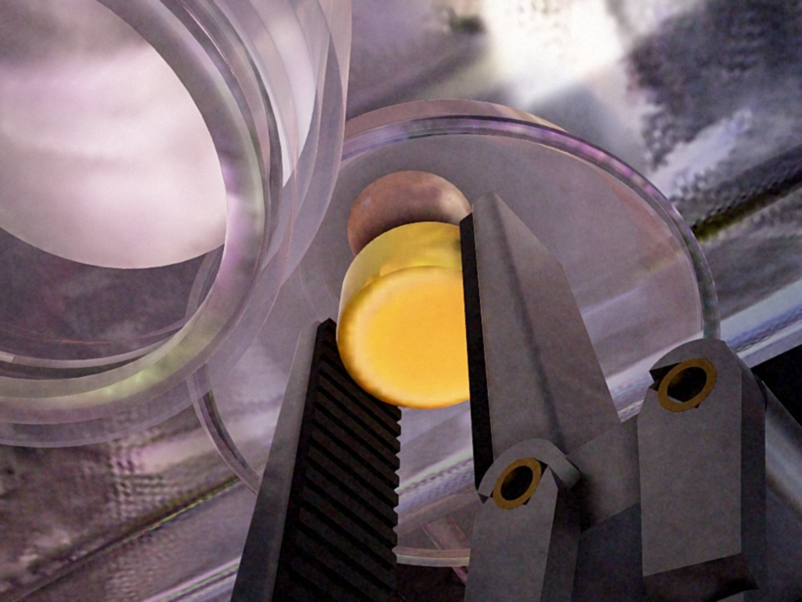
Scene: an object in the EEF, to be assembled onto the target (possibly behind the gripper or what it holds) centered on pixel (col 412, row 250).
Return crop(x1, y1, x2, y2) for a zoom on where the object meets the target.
crop(320, 170, 580, 430)
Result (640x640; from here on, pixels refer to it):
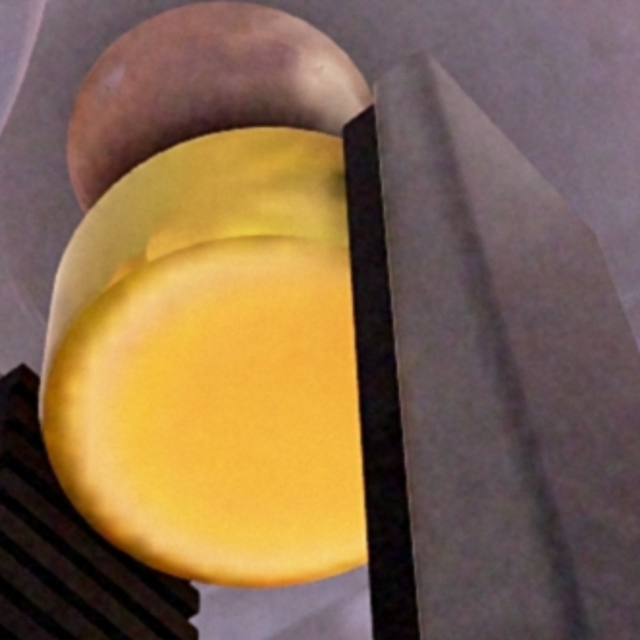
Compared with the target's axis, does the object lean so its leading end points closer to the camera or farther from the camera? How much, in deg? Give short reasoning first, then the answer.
If it were straight, the object would be seen about 29° from end-on
It's seen about 35° from end-on
Its back end leans 35 - 29 = 6° farther from the camera, so its leading end points closer to the camera
Answer: Closer, 6°
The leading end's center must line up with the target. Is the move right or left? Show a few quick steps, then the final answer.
Leading end at (260, 308), target at (226, 196)
Gap along the axis ≈ 5.6 mm
Pushed straight on, it lands at (257, 273)
Its miss has a component of 26.3 px right
Scale that way ≈ 13.12 px/mm
Offset = 26.3 / 13.12 = 2.0 mm
Answer: Left
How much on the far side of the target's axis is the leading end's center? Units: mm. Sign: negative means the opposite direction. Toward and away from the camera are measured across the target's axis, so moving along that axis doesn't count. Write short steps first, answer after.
Leading end at (260, 308), target at (226, 196)
Gap along the axis ≈ 5.6 mm
Pushed straight on, it lands at (257, 273)
Its miss has a component of 78.3 px farther from the camera
Scale that way ≈ 11.71 px/mm
Offset = 78.3 / 11.71 = 6.7 mm
Answer: 6.7
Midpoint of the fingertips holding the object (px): (266, 337)
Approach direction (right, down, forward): [-0.01, -0.49, 0.87]
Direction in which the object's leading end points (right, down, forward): [-0.02, -0.58, 0.82]
